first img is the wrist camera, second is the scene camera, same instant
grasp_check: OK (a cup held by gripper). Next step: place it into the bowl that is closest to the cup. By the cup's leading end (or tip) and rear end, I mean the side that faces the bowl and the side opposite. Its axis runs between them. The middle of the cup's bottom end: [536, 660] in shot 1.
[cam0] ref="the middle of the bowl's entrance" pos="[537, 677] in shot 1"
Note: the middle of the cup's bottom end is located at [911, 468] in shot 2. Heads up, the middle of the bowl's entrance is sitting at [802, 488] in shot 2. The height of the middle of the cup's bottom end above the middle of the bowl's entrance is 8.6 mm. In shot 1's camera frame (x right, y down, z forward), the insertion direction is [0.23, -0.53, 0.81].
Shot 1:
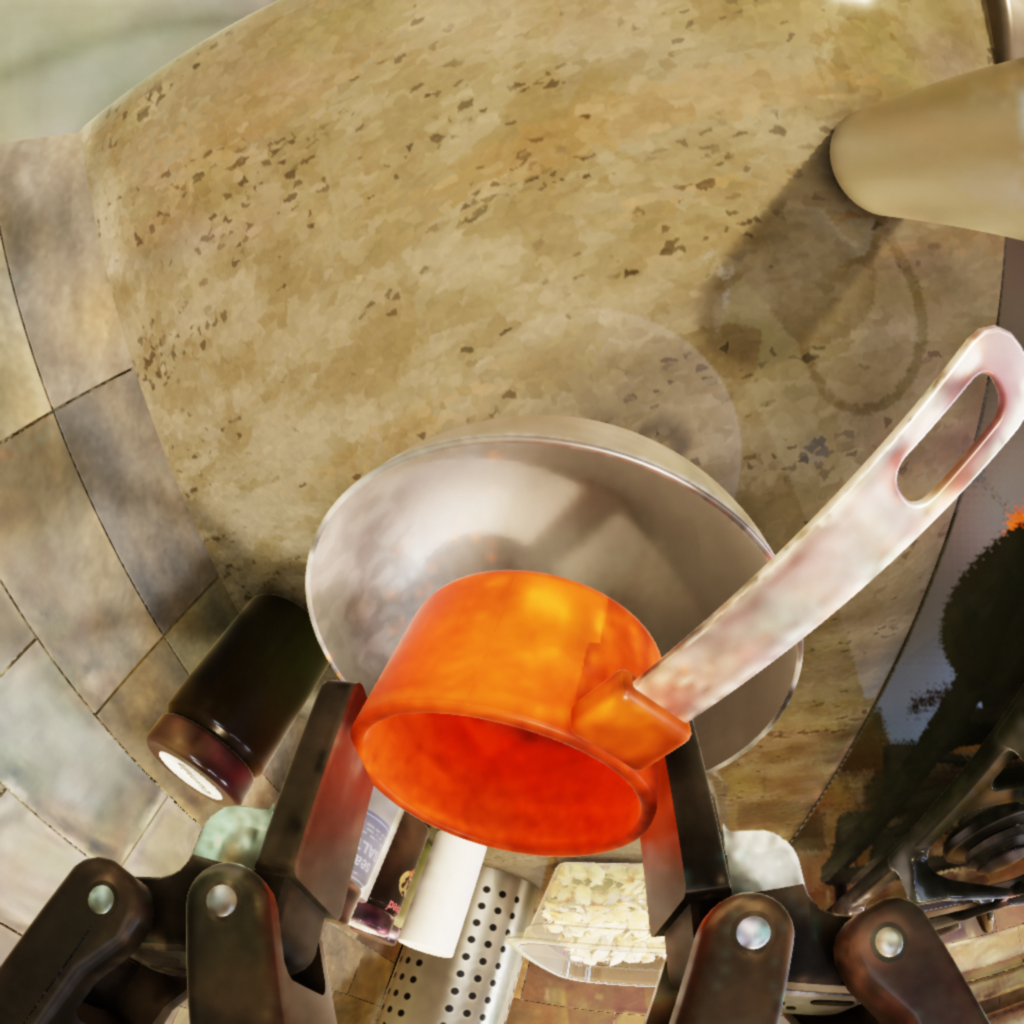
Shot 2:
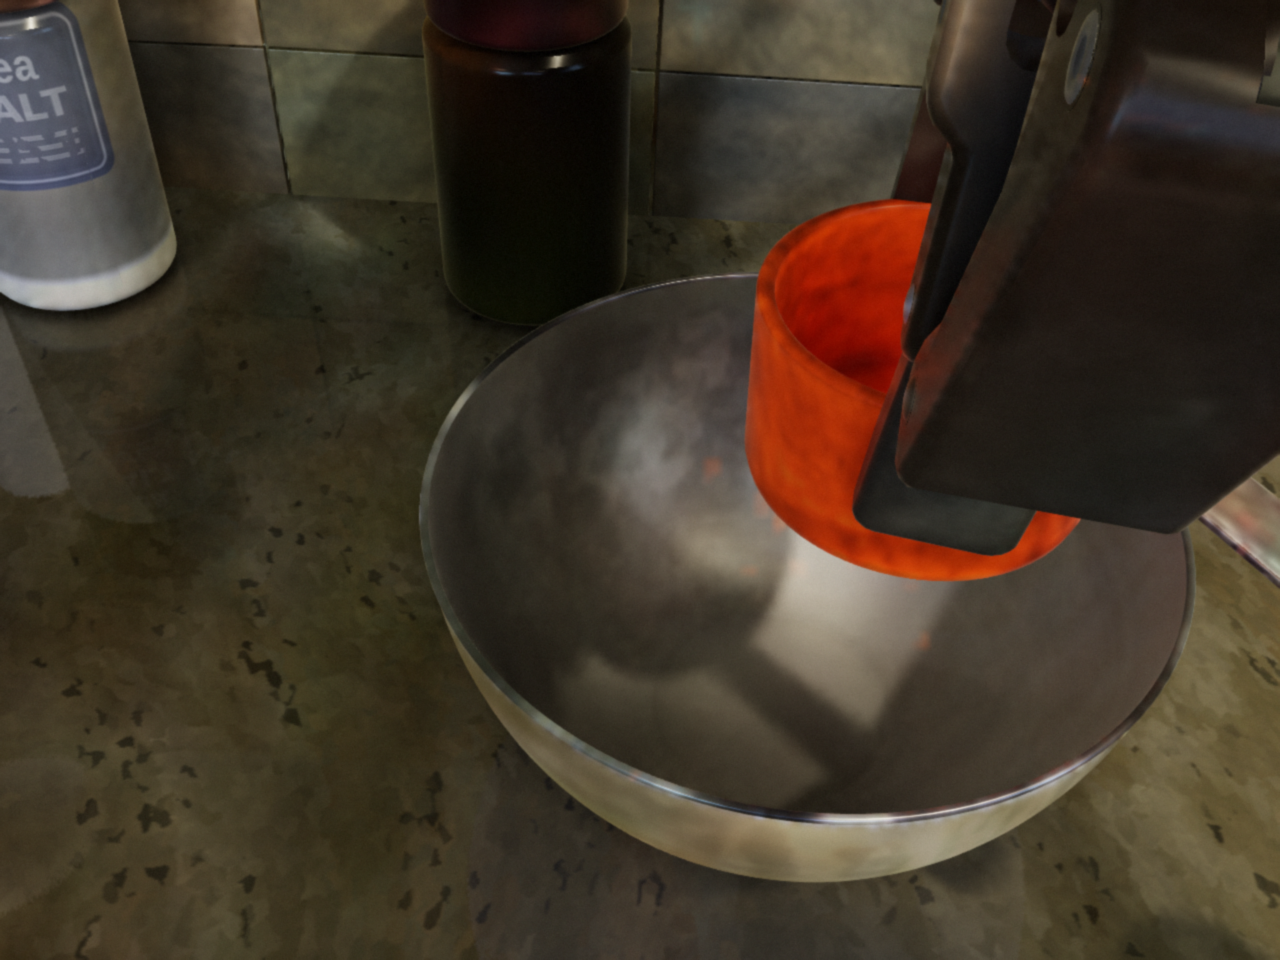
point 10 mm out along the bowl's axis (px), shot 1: [528, 710]
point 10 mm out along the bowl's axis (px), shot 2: [810, 441]
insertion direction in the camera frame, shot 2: [-0.03, 0.72, 0.69]
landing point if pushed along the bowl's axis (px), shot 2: [902, 507]
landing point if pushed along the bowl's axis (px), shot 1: [544, 631]

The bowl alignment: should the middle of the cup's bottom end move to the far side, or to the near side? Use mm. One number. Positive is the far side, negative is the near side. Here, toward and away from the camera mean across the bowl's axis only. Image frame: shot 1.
16.0
